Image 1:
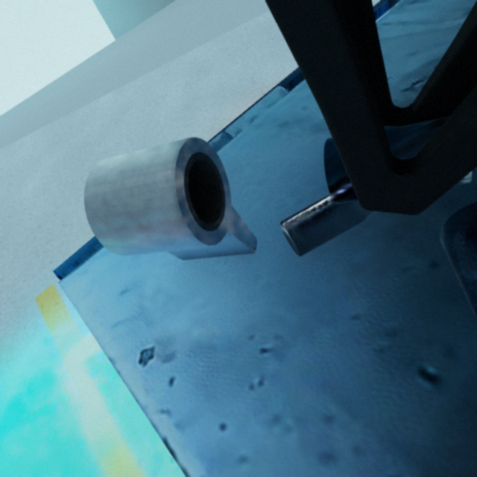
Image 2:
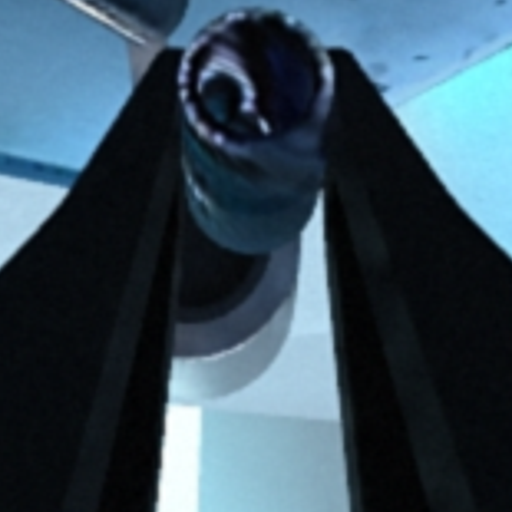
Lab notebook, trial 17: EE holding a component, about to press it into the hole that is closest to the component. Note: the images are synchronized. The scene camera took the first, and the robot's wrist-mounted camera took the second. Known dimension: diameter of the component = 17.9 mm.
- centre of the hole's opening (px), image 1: [206, 191]
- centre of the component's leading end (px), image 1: [332, 171]
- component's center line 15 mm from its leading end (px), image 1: [389, 161]
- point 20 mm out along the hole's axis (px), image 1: [257, 182]
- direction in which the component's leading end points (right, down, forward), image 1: [-0.89, 0.09, 0.45]
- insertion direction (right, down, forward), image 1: [-0.89, 0.10, 0.44]
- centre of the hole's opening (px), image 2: [194, 234]
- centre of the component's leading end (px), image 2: [252, 181]
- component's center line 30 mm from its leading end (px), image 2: [255, 84]
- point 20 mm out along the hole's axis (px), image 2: [187, 197]
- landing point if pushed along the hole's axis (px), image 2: [254, 277]
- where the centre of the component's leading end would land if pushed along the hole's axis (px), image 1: [187, 196]

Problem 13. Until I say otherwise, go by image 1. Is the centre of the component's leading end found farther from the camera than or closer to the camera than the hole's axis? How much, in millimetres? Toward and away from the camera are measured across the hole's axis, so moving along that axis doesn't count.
closer, 13 mm

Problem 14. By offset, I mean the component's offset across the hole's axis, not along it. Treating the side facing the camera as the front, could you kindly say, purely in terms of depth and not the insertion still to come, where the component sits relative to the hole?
In front of it

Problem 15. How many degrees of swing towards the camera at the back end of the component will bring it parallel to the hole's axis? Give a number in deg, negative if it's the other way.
-1
